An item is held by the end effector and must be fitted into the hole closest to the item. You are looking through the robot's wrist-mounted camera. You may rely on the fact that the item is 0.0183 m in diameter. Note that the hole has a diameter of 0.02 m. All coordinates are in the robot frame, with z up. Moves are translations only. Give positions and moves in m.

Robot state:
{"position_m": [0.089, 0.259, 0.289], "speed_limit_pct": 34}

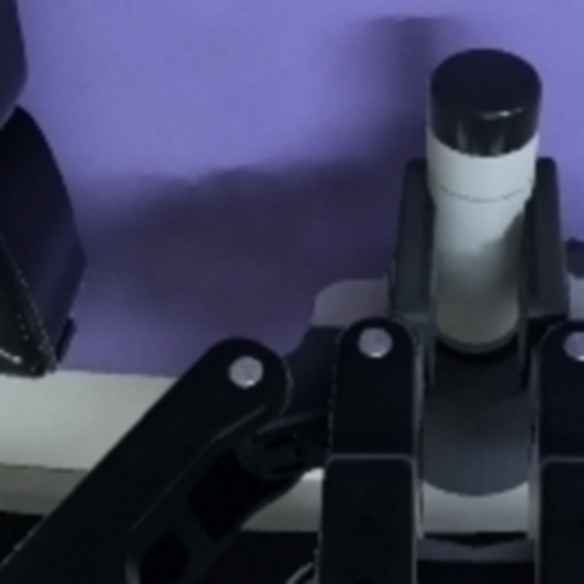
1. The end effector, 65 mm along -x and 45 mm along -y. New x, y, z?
[0.024, 0.214, 0.289]
